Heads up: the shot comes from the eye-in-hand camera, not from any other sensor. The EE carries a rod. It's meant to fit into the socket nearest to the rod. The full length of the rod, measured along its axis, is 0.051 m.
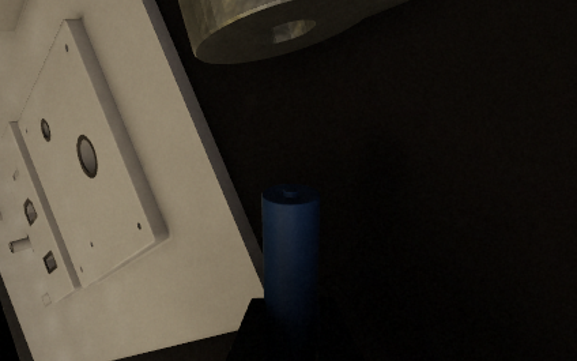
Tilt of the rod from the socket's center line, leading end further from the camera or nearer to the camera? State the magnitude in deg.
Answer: 18.0° nearer
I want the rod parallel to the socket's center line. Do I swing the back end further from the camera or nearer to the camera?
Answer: nearer
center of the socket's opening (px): [285, 32]
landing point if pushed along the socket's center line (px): [249, 42]
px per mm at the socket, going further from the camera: 1.1
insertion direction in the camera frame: [-0.27, -0.96, -0.08]
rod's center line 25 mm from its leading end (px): [291, 278]
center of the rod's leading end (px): [290, 189]
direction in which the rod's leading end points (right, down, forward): [0.00, -0.92, -0.38]
